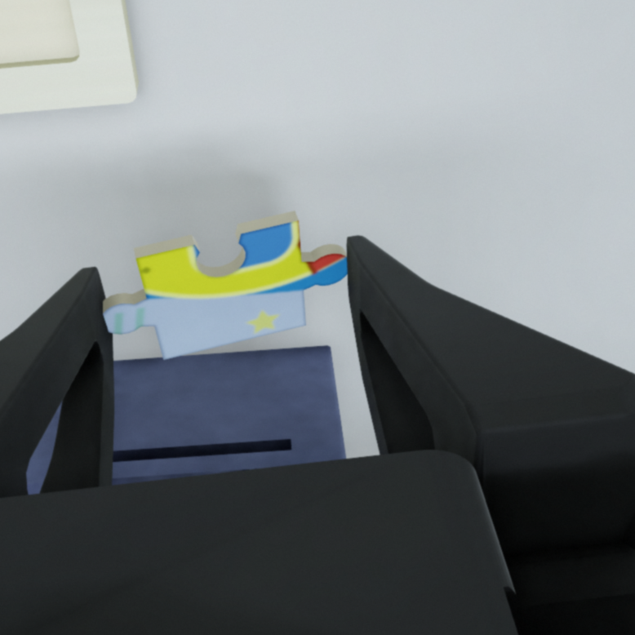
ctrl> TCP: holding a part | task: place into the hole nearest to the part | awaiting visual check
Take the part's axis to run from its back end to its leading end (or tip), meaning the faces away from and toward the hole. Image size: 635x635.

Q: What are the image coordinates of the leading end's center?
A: (233, 337)
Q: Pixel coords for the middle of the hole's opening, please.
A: (182, 451)
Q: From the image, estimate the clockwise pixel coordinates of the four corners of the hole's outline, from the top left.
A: (74, 453), (290, 438), (291, 449), (72, 464)
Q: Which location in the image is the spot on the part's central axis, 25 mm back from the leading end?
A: (218, 248)
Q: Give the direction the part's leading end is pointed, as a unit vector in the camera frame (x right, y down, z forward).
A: [0.09, 0.63, 0.77]
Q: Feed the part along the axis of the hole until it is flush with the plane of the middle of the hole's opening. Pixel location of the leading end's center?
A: (246, 449)
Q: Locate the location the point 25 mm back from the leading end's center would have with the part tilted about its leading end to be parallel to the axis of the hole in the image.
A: (221, 229)
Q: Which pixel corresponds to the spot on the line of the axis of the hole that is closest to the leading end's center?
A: (162, 341)
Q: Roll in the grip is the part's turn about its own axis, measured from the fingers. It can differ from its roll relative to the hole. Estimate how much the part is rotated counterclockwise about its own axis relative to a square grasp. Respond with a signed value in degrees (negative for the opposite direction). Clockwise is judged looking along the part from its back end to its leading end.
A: 9
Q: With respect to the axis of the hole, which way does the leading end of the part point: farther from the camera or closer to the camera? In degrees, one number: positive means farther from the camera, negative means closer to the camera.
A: 12
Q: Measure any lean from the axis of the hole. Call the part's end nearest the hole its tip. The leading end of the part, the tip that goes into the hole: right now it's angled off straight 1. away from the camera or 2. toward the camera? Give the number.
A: 1
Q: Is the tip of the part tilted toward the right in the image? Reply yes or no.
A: yes
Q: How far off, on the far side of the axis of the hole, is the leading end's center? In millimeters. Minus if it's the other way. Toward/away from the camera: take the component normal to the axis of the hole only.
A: -2.2
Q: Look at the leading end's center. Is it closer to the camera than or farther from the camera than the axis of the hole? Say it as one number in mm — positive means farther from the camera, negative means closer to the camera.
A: -2.2
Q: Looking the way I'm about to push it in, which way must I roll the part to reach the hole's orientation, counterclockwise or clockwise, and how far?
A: Clockwise, 11°.
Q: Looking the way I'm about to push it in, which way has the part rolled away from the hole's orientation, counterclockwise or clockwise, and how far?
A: Counterclockwise, 11°.
